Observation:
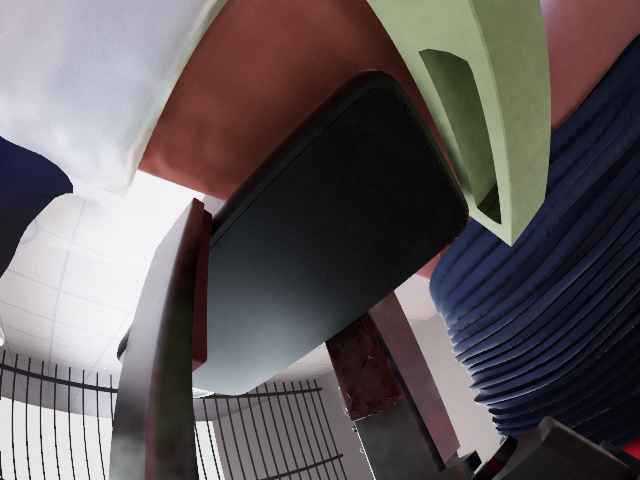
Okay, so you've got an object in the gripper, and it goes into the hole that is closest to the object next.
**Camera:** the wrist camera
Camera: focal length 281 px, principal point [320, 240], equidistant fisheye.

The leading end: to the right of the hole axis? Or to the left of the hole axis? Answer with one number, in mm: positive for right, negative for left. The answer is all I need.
-9.8
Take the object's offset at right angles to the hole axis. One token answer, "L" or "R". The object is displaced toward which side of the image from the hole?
L
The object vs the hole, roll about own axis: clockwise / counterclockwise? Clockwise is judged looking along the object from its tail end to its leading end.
Counterclockwise
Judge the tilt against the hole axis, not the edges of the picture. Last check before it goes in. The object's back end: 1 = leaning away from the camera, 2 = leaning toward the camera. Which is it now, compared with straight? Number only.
1
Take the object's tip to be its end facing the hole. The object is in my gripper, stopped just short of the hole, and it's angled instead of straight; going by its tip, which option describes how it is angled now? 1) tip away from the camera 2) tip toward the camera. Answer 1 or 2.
2
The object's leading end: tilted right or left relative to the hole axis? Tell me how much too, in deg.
7° right
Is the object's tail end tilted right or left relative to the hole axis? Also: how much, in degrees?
7° left
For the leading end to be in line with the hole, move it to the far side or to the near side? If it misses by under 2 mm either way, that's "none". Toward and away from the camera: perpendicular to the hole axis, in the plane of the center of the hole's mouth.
Near side
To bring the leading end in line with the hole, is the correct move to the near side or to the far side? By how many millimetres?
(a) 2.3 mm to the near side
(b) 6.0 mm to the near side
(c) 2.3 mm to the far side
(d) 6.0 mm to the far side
b
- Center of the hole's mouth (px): [477, 160]
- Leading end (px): [439, 151]
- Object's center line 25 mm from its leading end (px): [377, 207]
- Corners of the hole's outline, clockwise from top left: [415, 46], [467, 55], [501, 227], [476, 209]
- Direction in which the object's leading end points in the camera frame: [0.72, -0.65, -0.26]
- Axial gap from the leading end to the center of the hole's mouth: 3.6 mm
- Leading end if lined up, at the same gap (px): [469, 169]
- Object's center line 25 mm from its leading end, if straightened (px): [384, 214]
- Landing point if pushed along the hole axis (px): [446, 143]
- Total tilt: 8°
